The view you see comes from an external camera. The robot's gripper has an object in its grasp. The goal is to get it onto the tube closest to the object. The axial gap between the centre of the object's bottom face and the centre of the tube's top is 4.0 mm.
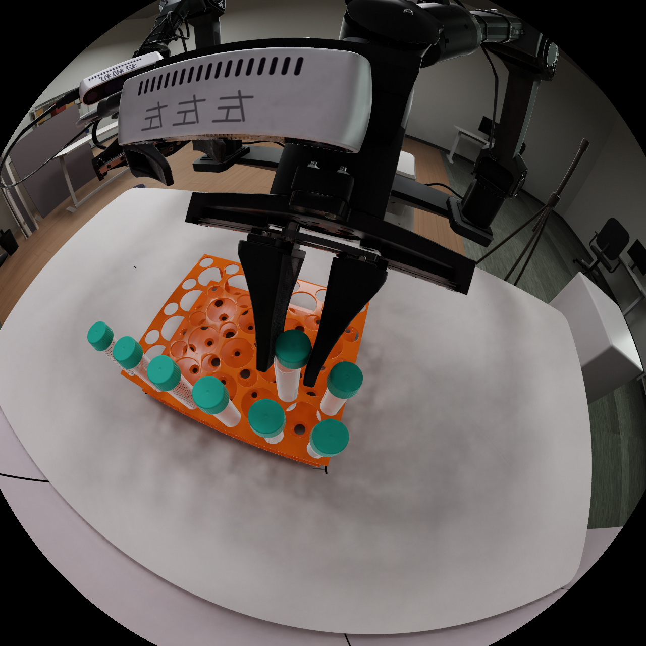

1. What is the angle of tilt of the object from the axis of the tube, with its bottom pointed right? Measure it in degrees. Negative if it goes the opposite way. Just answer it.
+3.5
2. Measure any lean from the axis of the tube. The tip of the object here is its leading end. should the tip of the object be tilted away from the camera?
no
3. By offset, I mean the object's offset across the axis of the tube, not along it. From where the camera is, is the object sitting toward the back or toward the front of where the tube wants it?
back
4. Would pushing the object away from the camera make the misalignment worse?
Yes
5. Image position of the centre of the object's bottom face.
(293, 351)
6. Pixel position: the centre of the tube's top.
(287, 361)
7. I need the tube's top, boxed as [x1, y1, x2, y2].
[273, 349, 301, 374]
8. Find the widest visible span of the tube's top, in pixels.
28 px
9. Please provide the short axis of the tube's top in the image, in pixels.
25 px
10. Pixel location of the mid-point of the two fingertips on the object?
(287, 373)
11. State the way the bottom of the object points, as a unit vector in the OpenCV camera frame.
[-0.07, 0.41, 0.91]
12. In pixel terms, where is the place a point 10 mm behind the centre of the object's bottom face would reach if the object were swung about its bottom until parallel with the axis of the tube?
(294, 343)
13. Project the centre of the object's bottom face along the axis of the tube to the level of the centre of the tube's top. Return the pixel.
(293, 354)
